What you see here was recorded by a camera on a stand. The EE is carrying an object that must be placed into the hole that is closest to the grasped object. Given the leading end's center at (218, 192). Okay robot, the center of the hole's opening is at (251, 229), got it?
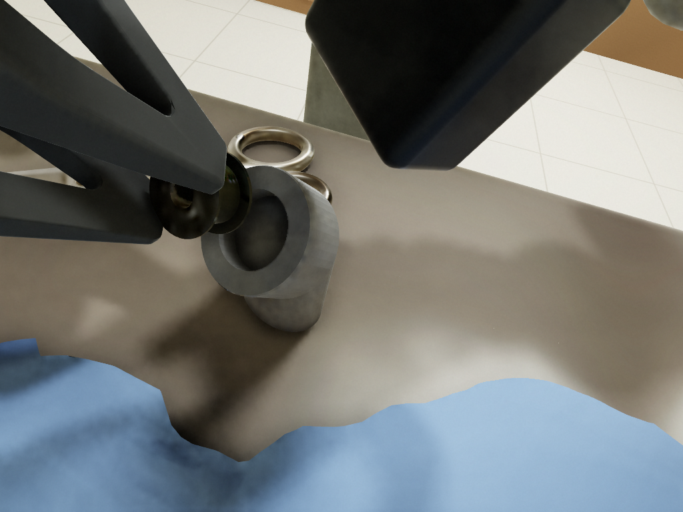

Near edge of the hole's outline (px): (285, 241)
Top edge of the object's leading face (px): (224, 150)
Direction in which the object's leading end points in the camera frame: [0.41, -0.16, 0.90]
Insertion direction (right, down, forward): [0.40, 0.13, 0.91]
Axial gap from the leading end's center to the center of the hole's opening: 11.1 mm
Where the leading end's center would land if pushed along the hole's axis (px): (246, 203)
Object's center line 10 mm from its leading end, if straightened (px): (187, 180)
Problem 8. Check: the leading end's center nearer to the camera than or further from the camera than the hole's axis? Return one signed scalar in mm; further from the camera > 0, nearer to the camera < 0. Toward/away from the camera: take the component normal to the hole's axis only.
4.7
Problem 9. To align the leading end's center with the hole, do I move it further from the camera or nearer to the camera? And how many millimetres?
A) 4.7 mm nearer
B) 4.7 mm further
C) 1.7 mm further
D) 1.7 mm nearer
A
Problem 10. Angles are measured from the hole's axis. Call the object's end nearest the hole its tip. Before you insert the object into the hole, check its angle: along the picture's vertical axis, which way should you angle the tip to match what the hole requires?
Down
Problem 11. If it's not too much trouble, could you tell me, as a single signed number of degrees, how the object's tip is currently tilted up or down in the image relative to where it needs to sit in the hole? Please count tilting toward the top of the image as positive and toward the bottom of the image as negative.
+16°
